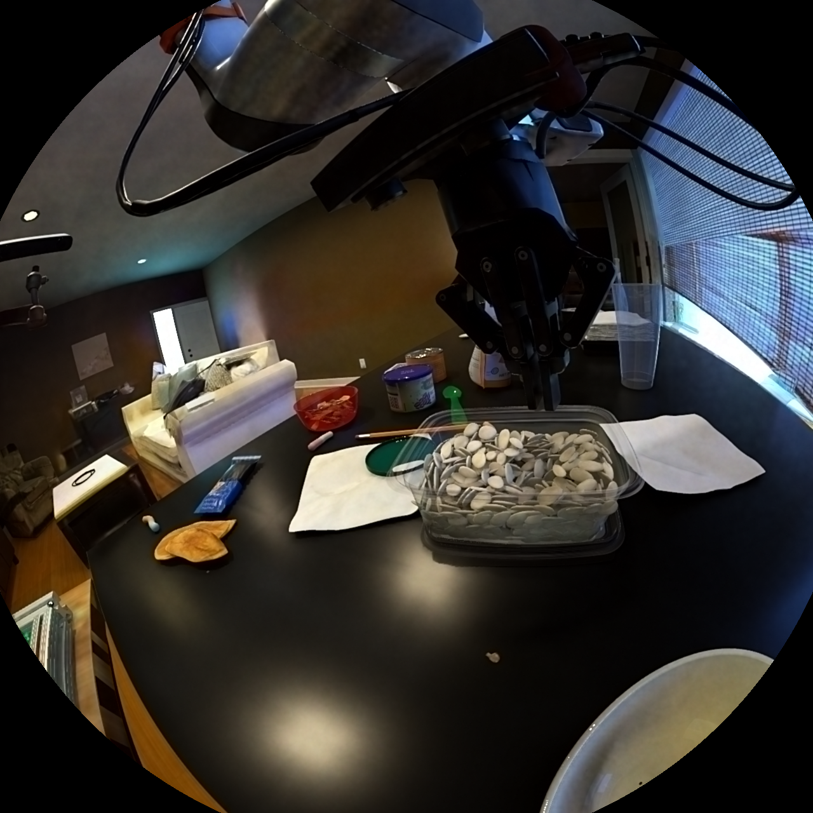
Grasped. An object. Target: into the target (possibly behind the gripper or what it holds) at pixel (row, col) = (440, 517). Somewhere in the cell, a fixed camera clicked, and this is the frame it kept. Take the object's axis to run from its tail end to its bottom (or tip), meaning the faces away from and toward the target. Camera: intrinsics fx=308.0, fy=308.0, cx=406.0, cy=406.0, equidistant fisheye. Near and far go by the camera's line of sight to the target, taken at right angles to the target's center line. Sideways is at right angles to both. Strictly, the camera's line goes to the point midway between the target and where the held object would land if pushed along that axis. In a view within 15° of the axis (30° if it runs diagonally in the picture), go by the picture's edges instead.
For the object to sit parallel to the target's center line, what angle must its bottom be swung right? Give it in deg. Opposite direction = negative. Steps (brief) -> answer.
Bottom at (542, 404)
10 mm back along its center line: (539, 392)
If it were straight, that would be at (542, 391)
The difference has a component of 3.3 px left
At about 1.36 px/mm, that's 3.3 / 1.36 = 2.4 mm
Its tail end leans asin(2.4 / 10) = 14° that way, so its bottom points right
Answer: -14

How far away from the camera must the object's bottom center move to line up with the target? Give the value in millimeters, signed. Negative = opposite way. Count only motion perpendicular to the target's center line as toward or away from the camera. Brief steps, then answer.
Bottom at (542, 404), target at (517, 440)
Gap along the axis ≈ 31.9 mm
Pushed straight in, it lands at (542, 443)
Its miss has a component of 3.2 px towards the camera
Scale that way ≈ 0.62 px/mm
Offset = 3.2 / 0.62 = 5.2 mm
Answer: 5.2

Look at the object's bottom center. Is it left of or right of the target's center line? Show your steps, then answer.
Bottom at (542, 404), target at (517, 440)
Gap along the axis ≈ 31.9 mm
Pushed straight in, it lands at (542, 443)
Its miss has a component of 25.2 px right
Scale that way ≈ 1.26 px/mm
Offset = 25.2 / 1.26 = 20.0 mm
Answer: right

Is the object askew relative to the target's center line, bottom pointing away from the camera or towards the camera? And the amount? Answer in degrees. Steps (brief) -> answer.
Bottom at (542, 404)
10 mm back along its center line: (539, 392)
If it were straight, that would be at (542, 391)
The difference has a component of 0.6 px towards the camera
At about 0.49 px/mm, that's 0.6 / 0.49 = 1.2 mm
Its tail end leans asin(1.2 / 10) = 7° that way, so its bottom points away from the camera
Answer: 7 degrees away
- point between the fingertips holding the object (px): (542, 403)
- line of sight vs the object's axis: 60 degrees
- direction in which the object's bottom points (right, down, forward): [0.44, 0.83, 0.34]
